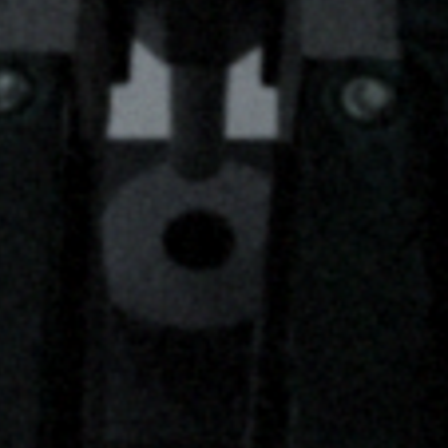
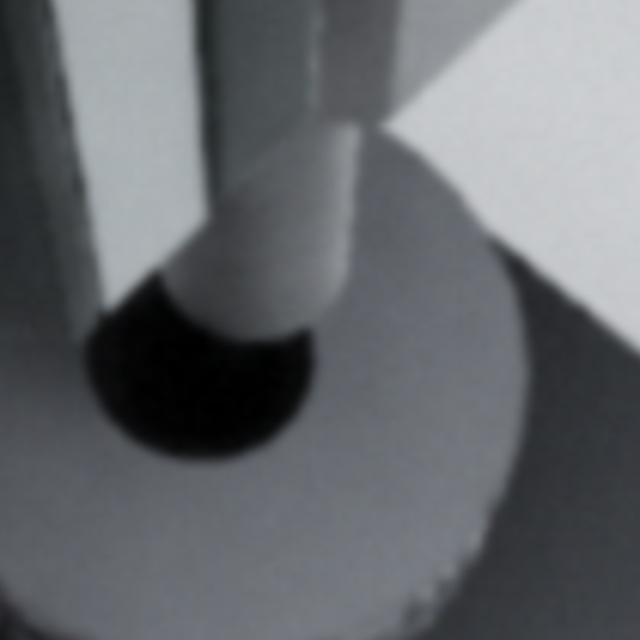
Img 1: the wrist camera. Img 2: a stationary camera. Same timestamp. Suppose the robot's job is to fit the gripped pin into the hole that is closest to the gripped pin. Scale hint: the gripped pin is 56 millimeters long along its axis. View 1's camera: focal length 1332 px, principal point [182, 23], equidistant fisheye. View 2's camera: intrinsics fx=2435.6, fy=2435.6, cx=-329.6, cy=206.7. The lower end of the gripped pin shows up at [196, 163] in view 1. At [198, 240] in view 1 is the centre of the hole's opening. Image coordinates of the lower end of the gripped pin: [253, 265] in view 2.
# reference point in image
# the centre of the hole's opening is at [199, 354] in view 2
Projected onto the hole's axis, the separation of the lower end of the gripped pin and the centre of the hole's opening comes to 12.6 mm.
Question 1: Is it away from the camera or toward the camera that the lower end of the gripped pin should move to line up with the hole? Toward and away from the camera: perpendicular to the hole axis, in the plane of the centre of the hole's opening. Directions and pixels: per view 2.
away
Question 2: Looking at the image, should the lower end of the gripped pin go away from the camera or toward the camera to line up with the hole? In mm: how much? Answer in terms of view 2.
away, 1.2 mm
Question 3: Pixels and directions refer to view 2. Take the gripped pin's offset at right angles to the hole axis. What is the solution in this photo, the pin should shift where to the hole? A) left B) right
A
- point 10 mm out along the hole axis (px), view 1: [197, 192]
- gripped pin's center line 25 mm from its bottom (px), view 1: [199, 17]
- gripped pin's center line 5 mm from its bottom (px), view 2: [252, 207]
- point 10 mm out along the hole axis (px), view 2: [202, 258]
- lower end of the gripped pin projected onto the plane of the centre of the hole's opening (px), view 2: [242, 387]
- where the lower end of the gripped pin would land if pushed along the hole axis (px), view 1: [198, 225]
